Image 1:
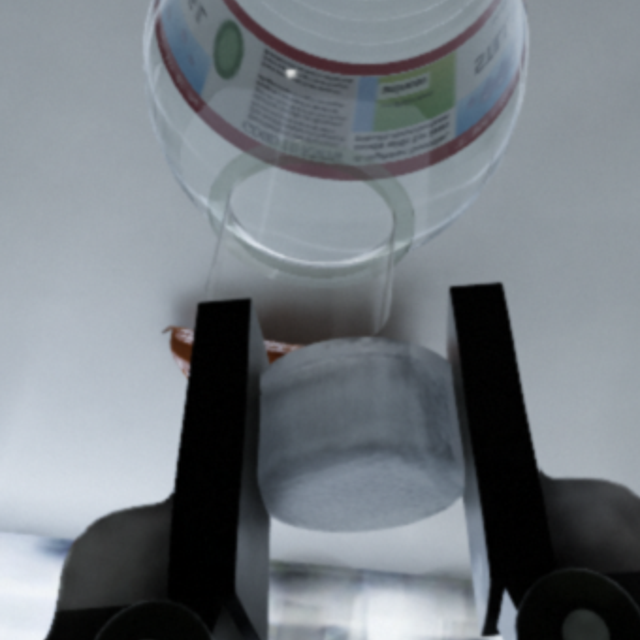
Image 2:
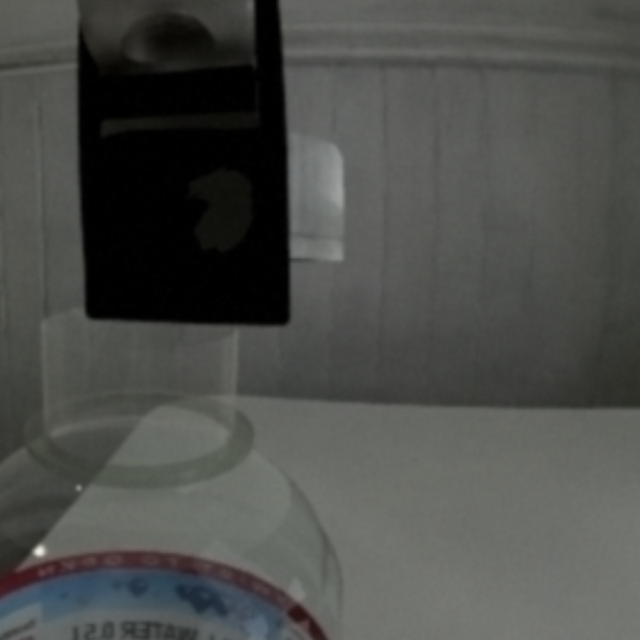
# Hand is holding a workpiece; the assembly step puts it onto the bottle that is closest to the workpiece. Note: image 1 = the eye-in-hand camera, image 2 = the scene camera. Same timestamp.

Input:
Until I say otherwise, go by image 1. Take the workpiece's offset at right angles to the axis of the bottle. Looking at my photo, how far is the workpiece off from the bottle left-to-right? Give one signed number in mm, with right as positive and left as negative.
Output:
+9.2 mm
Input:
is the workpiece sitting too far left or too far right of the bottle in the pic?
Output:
too far right
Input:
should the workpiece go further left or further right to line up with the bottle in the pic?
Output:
further left
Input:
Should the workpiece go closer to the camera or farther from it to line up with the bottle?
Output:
Closer
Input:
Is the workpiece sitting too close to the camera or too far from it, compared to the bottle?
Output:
Too far
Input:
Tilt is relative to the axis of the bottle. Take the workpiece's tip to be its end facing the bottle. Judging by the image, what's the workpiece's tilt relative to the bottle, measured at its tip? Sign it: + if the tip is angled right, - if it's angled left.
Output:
-8°
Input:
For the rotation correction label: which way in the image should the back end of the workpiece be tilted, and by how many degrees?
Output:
Left, 8°
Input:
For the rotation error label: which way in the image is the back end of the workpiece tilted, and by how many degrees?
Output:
Right, 8°
